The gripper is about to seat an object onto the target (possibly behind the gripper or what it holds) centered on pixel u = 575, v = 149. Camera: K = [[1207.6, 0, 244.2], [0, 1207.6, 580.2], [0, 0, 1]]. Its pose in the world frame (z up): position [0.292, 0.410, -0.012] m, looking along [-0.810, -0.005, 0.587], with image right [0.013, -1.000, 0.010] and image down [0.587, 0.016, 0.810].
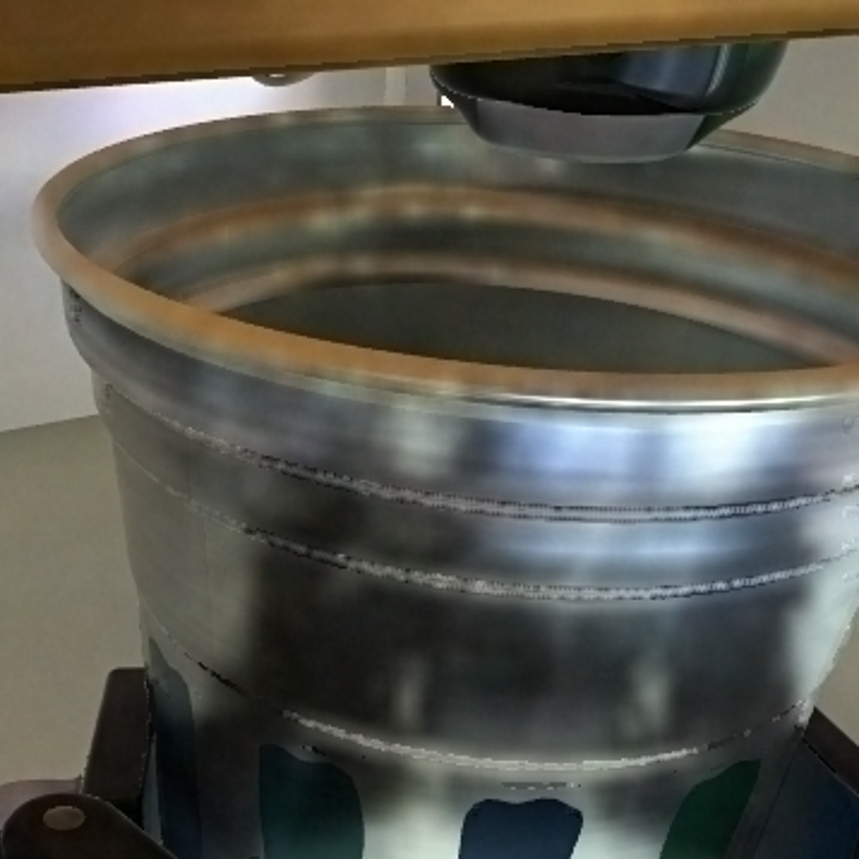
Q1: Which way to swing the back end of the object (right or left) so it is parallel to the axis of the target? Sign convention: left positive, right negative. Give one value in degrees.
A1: -1
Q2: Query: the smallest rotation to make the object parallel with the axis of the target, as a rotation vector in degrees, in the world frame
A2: [2, -4, 0]
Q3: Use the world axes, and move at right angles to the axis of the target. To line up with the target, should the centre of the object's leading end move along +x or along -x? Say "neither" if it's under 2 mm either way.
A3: +x
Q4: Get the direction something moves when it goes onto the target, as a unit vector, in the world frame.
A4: [0.00, 0.00, -1.00]
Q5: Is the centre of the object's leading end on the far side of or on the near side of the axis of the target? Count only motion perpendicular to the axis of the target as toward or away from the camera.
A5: far side
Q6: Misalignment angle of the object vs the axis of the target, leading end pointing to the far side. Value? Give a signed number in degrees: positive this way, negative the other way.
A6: 4
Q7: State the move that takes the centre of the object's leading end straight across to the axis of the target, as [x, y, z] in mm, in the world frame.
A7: [4.0, -3.7, 0.0]
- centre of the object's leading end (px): [520, 194]
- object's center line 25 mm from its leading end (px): [489, 426]
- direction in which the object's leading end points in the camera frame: [0.02, -0.85, -0.53]
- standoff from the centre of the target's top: 5.5 mm
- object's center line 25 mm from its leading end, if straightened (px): [492, 418]
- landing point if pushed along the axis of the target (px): [527, 137]
